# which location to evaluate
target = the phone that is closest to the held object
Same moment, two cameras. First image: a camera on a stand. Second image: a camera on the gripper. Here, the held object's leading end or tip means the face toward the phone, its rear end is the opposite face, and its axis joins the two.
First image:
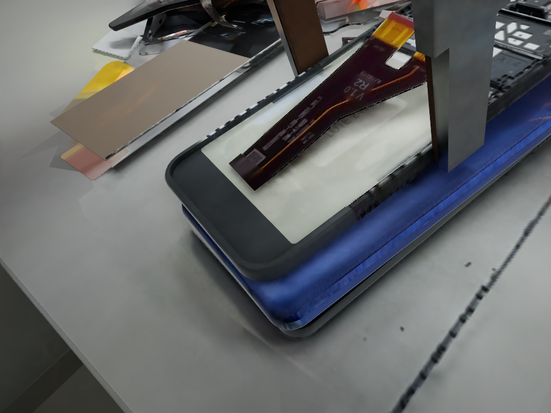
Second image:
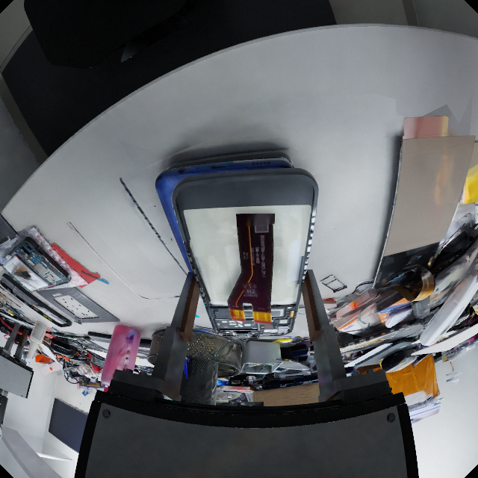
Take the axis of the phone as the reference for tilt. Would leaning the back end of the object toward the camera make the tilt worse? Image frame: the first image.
Yes
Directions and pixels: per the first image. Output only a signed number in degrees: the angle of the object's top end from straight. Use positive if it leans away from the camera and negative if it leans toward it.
-3
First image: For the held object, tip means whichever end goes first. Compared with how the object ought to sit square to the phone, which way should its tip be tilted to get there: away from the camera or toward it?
Toward it
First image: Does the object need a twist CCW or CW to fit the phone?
It needs a 2° twist CCW.
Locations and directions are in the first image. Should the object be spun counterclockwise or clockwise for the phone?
Counterclockwise
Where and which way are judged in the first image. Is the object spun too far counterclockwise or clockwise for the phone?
Clockwise
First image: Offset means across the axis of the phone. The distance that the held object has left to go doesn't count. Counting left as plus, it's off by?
5.3 mm
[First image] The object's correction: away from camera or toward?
Toward the camera.
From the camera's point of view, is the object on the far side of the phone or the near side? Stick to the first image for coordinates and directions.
The far side
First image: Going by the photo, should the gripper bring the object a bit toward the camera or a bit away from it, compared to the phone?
A bit toward the camera, 7.5 mm.
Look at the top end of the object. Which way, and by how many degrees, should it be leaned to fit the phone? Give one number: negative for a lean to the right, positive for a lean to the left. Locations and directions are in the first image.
-3°
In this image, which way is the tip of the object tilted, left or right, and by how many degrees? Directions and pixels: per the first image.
Right, 3 degrees
